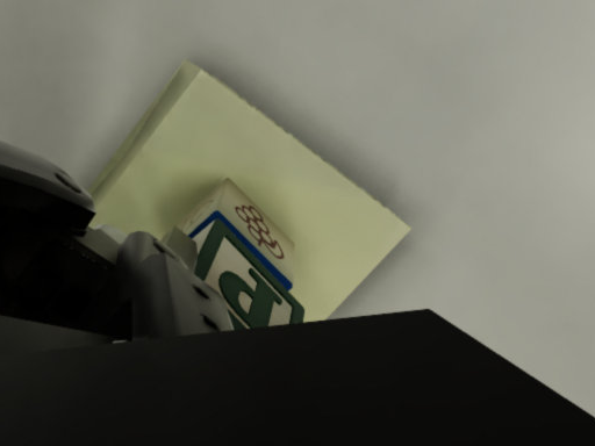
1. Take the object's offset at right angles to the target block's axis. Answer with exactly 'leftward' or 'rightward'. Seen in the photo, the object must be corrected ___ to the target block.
leftward
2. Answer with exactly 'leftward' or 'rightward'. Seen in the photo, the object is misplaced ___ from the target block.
rightward
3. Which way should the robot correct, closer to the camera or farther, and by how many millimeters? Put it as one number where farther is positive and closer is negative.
+8 mm
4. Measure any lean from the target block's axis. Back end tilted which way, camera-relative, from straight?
Away from the camera.
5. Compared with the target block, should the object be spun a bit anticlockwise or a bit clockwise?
anticlockwise
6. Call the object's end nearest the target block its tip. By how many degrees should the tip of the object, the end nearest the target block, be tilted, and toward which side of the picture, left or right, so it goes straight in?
4° to the left
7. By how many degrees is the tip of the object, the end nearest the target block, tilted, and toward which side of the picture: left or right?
4° to the right
